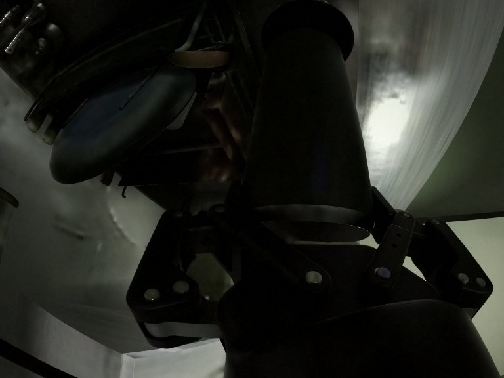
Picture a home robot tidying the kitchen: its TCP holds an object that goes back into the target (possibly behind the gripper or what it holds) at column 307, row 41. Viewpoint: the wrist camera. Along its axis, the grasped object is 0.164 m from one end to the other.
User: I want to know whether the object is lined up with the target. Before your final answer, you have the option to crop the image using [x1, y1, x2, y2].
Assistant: [110, 0, 420, 310]
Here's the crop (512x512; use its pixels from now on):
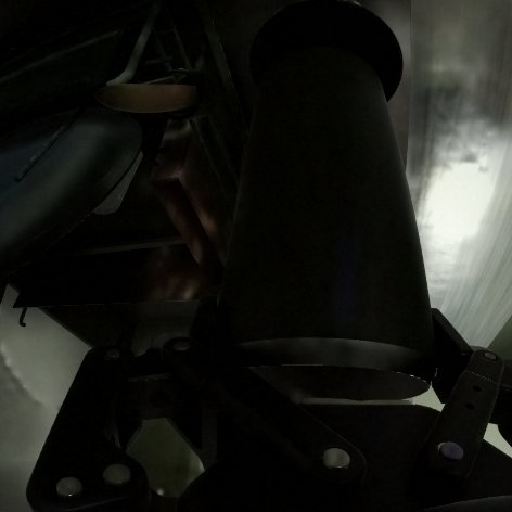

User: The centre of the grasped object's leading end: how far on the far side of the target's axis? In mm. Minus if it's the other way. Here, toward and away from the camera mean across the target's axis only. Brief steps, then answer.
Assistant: Leading end at [320, 97], target at [326, 68]
Gap along the axis ≈ 9.5 mm
Pushed straight in, it lands at [319, 89]
Its miss has a component of 19.8 px away from the camera
Scale that way ≈ 1.46 px/mm
Offset = 19.8 / 1.46 = 13.6 mm
So: 13.6

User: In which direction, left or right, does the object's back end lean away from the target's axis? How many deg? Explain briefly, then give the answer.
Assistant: Leading end at [320, 97]
50 mm back along its center line: [323, 160]
If it were straight, that would be at [325, 154]
The difference has a component of 2.2 px left
At about 2.07 px/mm, that's 2.2 / 2.07 = 1.1 mm
Its back end leans asin(1.1 / 50) = 1° that way, so its leading end points right
So: Left, 1 degree

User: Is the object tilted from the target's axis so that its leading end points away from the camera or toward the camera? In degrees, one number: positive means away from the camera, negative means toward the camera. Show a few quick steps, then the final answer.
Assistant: If it were straight, the object would be seen about 33° from end-on
It's seen about 38° from end-on
Its back end leans 38 - 33 = 5° away from the camera, so its leading end points toward the camera
So: -5

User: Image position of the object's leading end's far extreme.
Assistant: [325, 140]

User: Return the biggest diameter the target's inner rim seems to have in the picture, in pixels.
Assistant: 146 px

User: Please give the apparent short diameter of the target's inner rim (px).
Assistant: 121 px

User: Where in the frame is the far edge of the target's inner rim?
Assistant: [332, 124]

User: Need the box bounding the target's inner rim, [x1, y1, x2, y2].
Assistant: [252, 3, 398, 124]

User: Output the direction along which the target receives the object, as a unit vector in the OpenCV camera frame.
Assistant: [0.10, -0.89, 0.44]

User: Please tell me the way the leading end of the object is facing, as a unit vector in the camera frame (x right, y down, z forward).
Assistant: [0.09, -0.93, 0.35]

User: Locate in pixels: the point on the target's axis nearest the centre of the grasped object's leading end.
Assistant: [328, 76]

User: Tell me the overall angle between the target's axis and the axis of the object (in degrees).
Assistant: 5 degrees
